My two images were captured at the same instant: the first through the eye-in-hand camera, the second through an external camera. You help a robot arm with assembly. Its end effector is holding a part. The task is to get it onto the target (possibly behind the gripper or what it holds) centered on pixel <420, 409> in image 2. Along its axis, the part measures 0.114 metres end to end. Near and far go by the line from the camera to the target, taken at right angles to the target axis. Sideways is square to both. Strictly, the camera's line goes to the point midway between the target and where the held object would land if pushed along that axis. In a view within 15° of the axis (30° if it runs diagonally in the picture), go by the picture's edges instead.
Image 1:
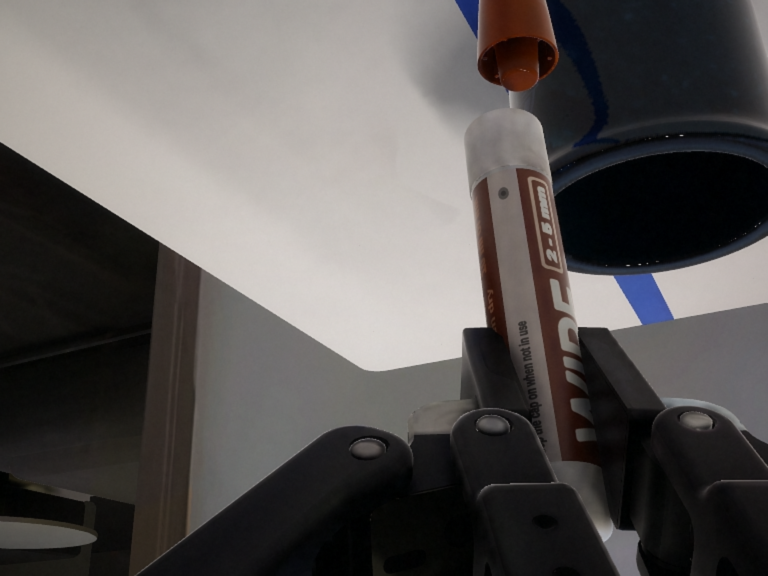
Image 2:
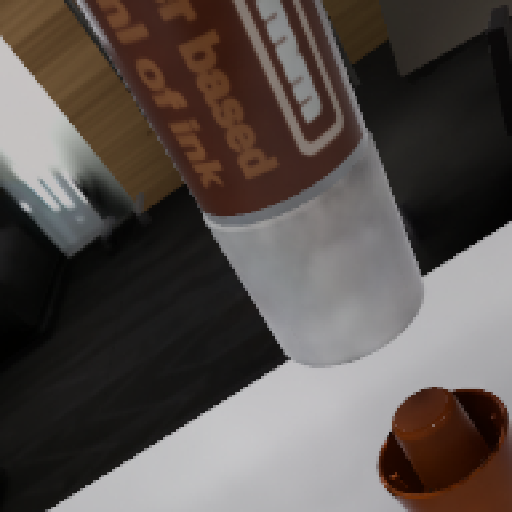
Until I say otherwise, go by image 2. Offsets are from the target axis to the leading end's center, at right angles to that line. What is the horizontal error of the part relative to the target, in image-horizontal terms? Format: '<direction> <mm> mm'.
left 0.9 mm

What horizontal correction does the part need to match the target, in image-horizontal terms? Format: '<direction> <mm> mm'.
right 0.9 mm

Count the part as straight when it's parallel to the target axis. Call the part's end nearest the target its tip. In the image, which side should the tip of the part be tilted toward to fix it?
Right

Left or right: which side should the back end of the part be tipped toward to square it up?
Left

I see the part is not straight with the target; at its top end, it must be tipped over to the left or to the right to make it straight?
It must be tipped to the left.

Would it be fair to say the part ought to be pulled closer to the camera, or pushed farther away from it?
pulled

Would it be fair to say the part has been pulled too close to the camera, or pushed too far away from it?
pushed

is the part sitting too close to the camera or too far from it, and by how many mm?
too far from the camera, 5.6 mm

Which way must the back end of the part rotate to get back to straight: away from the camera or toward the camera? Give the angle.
Away from the camera, 5°

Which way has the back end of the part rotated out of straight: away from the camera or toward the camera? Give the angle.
Toward the camera, 5°
